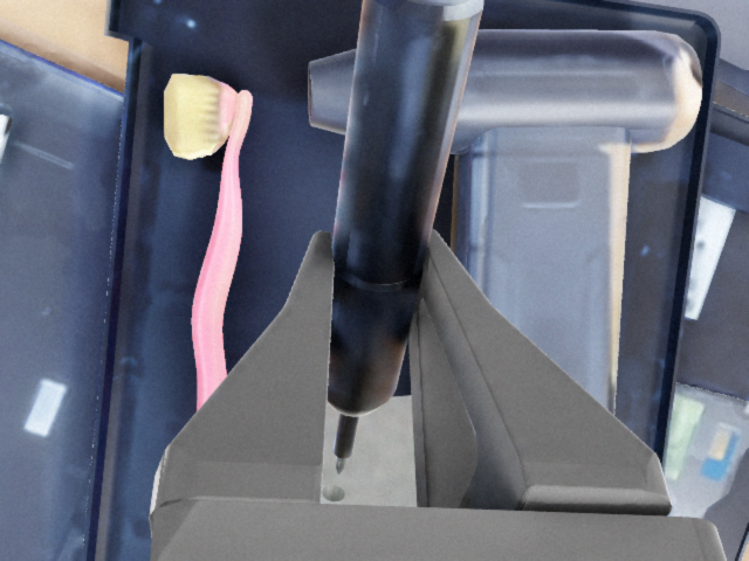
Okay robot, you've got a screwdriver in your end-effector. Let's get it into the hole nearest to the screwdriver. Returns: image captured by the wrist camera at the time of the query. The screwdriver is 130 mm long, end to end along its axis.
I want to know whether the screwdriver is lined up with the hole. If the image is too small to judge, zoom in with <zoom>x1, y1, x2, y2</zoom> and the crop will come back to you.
<zoom>270, 380, 430, 540</zoom>
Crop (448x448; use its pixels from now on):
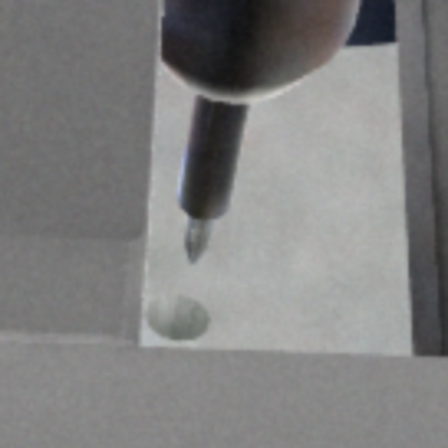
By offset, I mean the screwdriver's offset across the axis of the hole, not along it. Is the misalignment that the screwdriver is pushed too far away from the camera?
Yes
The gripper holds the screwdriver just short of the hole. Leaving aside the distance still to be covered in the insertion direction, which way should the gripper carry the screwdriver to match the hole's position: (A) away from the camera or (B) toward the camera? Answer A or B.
B
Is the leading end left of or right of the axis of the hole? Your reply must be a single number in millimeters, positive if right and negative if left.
0
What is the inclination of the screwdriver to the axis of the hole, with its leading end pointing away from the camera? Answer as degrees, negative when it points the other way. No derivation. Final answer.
13.8
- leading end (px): (193, 261)
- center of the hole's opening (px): (178, 317)
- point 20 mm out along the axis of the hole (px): (208, 149)
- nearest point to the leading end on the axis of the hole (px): (185, 274)
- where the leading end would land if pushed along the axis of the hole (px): (185, 303)
